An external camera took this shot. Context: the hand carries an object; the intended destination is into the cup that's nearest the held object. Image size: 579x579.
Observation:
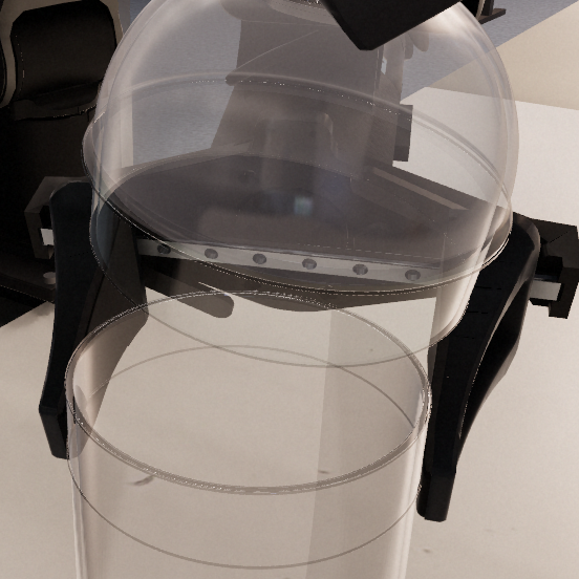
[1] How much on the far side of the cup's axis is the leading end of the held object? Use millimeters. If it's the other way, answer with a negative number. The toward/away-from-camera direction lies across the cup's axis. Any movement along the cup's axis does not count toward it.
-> -5.7
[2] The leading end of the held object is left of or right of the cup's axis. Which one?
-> right
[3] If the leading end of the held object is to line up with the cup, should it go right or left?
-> left
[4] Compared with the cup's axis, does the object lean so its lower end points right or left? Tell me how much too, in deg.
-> left, 7.5°
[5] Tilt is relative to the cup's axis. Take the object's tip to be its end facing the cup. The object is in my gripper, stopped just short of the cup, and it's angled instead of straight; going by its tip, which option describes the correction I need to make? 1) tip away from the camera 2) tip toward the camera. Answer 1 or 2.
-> 2
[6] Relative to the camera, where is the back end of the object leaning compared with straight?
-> Toward the camera
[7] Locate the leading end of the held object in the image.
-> x=279, y=241
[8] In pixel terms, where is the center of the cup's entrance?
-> x=246, y=372
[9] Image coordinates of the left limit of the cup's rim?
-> x=75, y=362
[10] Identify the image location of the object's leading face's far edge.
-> x=283, y=157
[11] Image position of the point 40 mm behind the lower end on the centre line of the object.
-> x=317, y=66
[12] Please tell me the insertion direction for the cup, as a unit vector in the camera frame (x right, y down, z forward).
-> [-0.01, 0.91, 0.41]
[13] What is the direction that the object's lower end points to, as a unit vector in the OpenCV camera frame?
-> [-0.12, 0.83, 0.54]
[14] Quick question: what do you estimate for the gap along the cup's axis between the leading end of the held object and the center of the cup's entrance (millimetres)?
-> 37.1 mm
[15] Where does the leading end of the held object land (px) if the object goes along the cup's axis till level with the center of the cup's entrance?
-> x=271, y=387
